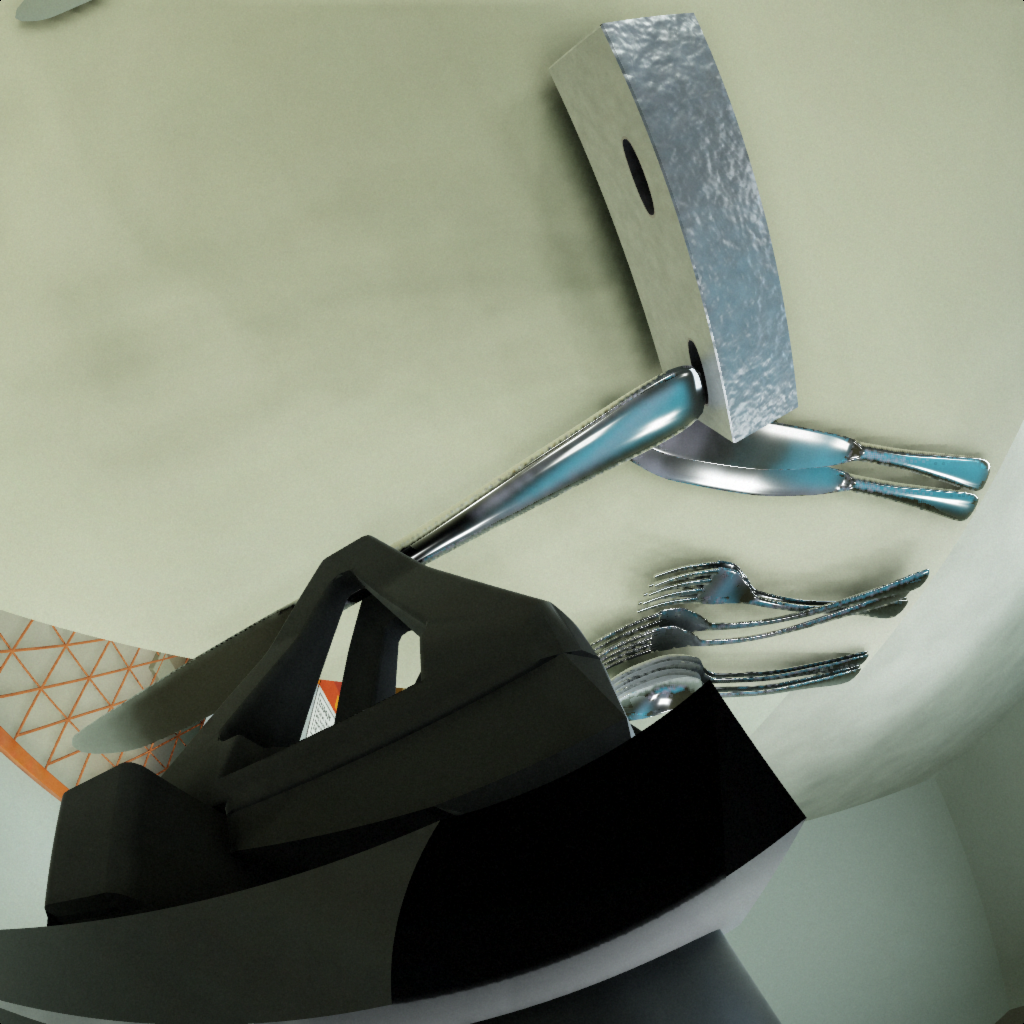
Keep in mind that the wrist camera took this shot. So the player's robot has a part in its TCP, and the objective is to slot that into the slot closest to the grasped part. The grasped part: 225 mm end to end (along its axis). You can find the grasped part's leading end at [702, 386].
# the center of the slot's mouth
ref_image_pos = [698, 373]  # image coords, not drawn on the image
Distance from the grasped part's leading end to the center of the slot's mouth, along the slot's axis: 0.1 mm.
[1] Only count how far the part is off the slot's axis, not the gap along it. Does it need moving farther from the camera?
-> No.

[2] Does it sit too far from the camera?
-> Yes.

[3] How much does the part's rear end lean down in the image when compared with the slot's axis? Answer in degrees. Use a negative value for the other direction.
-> 1.8

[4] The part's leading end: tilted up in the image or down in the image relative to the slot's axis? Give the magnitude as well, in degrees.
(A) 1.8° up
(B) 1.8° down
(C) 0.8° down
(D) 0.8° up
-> A

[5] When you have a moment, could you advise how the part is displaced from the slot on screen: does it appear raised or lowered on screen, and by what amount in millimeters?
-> Lowered, 3.7 mm

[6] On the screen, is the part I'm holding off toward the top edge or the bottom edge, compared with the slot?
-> bottom

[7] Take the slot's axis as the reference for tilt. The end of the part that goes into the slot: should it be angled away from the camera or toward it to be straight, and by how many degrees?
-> Toward the camera, 5.3°

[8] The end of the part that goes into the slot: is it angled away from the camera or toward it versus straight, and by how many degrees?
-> Away from the camera, 5.3°
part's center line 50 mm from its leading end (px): [546, 474]
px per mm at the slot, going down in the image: 3.7
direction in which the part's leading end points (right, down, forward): [0.86, -0.50, 0.09]
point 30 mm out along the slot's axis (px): [604, 420]
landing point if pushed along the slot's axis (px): [702, 386]
